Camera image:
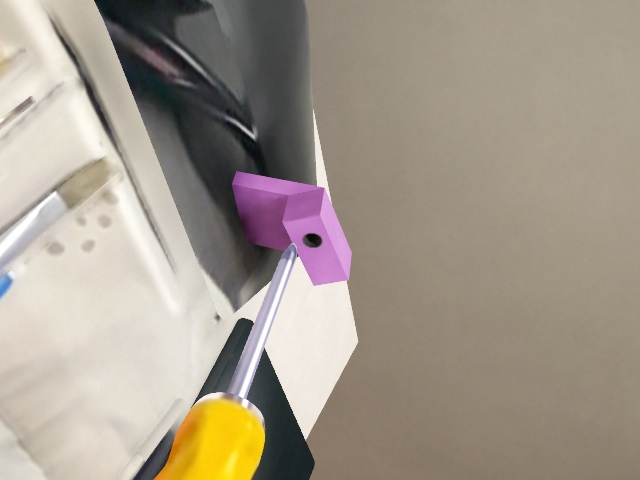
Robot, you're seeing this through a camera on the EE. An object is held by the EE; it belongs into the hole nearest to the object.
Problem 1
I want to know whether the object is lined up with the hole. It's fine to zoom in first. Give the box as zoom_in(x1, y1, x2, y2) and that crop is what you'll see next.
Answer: zoom_in(250, 210, 350, 310)
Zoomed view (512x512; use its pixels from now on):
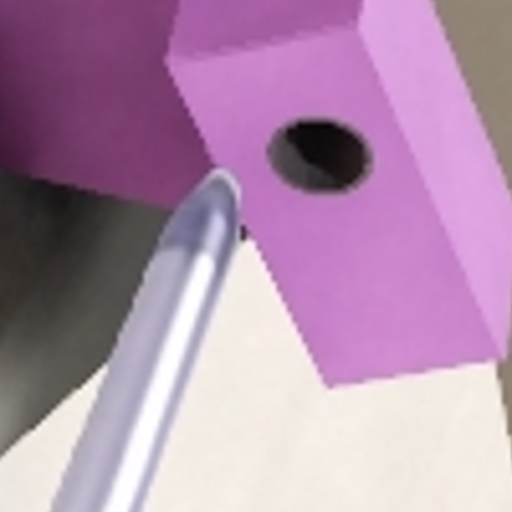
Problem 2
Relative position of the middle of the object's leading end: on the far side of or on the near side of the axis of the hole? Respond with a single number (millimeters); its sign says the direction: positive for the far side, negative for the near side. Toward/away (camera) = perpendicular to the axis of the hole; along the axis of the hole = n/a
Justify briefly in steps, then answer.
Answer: Leading end at [223, 181], hole at [320, 156]
Gap along the axis ≈ 1.7 mm
Pushed straight in, it lands at [227, 166]
Its miss has a component of 27.0 px to the far side
Scale that way ≈ 10.35 px/mm
Offset = 27.0 / 10.35 = 2.6 mm
=> +2.6
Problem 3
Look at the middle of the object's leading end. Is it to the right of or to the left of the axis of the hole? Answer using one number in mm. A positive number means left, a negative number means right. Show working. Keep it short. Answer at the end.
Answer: Leading end at [223, 181], hole at [320, 156]
Gap along the axis ≈ 1.7 mm
Pushed straight in, it lands at [227, 166]
Its miss has a component of 90.0 px left
Scale that way ≈ 14.04 px/mm
Offset = 90.0 / 14.04 = 6.4 mm
=> +6.4
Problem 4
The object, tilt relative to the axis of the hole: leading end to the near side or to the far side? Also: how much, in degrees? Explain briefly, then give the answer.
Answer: Leading end at [223, 181]
30 mm back along its center line: [125, 433]
If it were straight, that would be at [159, 494]
The difference has a component of 48.0 px to the near side
At about 10.52 px/mm, that's 48.0 / 10.52 = 4.6 mm
Its tail end leans asin(4.6 / 30) = 9° that way, so its leading end points to the far side
=> 9° to the far side
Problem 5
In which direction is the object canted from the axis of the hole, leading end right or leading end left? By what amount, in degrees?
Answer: 5° right
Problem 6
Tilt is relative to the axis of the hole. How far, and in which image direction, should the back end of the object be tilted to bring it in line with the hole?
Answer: 5° to the right
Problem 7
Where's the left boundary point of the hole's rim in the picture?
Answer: [274, 147]
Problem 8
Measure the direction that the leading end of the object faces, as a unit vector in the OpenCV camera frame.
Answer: [0.17, -0.52, 0.83]
